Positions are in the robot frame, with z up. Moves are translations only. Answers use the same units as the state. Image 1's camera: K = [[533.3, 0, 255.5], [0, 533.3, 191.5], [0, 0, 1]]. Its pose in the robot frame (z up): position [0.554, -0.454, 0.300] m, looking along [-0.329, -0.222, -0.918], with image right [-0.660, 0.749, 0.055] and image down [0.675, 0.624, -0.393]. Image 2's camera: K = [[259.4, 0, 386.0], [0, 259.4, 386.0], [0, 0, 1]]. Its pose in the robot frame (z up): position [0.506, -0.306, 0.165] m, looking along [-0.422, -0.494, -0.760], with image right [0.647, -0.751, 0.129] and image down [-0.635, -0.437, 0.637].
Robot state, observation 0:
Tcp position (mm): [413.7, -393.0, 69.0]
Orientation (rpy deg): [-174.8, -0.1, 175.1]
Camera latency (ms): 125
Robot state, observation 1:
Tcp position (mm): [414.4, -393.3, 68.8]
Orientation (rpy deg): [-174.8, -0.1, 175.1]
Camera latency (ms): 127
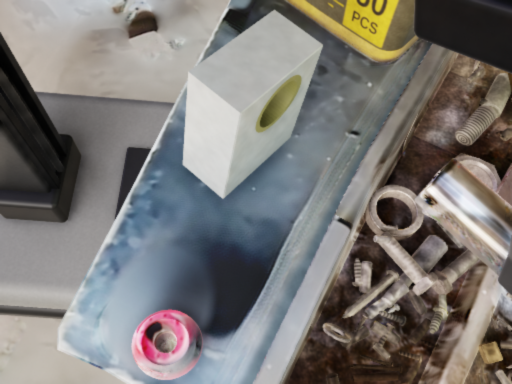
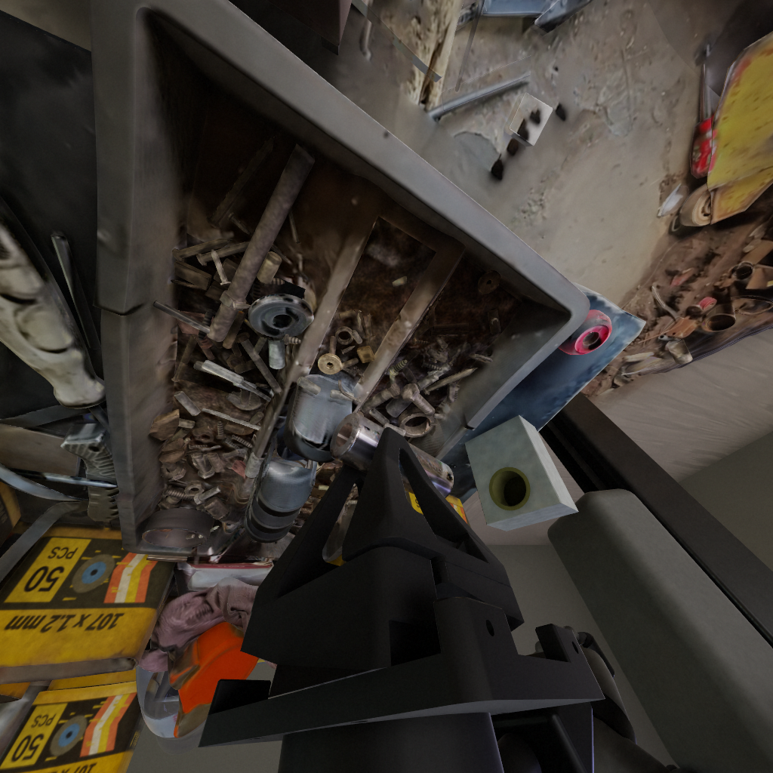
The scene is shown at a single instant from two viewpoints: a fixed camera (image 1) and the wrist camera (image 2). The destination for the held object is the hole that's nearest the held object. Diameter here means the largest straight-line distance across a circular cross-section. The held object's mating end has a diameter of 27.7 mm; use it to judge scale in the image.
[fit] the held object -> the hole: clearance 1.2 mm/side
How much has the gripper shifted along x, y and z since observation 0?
[0.7, -0.3, -0.2]
